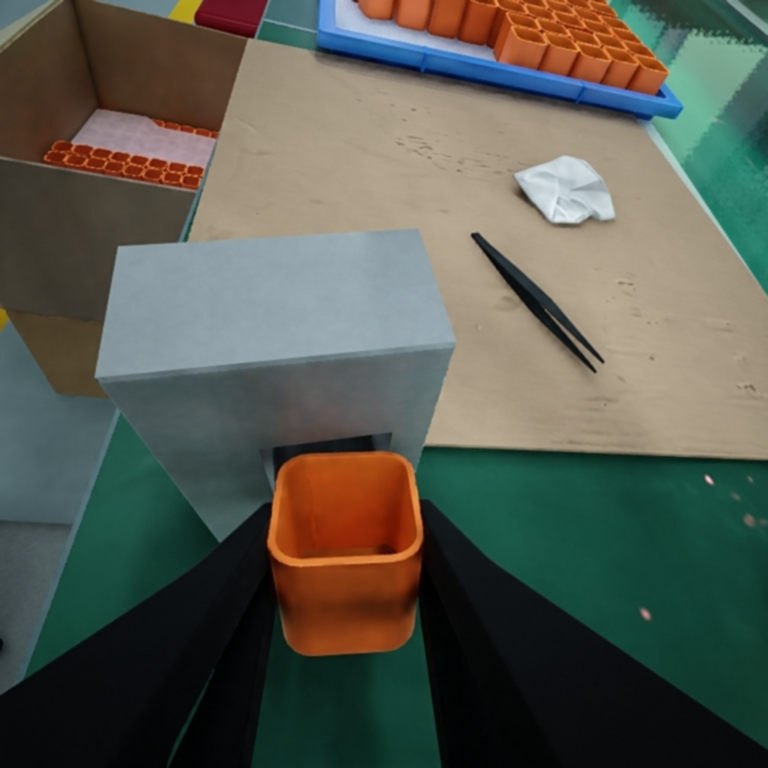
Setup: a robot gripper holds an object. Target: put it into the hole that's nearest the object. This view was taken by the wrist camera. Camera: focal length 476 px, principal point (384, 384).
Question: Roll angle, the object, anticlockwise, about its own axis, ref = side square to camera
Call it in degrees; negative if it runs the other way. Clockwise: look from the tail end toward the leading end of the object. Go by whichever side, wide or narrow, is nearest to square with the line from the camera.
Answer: +1
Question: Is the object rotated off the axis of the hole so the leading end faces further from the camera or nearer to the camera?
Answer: Further
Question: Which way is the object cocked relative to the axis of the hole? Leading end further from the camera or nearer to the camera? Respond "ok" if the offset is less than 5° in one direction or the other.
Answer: Further
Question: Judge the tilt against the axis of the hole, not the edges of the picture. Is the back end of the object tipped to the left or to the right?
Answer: left
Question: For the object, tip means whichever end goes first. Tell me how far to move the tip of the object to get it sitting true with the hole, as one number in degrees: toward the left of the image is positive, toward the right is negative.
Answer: 6°
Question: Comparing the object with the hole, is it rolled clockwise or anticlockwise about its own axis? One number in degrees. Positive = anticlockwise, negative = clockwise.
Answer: 0
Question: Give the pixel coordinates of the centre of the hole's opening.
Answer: (328, 470)
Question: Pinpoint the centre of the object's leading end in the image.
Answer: (347, 501)
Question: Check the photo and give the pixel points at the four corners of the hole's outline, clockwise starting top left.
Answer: (258, 449), (392, 432), (382, 486), (275, 502)
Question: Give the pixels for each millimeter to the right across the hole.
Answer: 3.6
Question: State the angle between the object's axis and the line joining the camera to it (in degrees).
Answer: 46
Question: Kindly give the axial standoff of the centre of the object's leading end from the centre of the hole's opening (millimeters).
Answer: 10
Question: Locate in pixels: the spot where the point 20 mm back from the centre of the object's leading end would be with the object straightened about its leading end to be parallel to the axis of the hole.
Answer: (358, 579)
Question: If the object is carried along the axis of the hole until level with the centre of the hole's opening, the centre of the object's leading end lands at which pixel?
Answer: (342, 468)
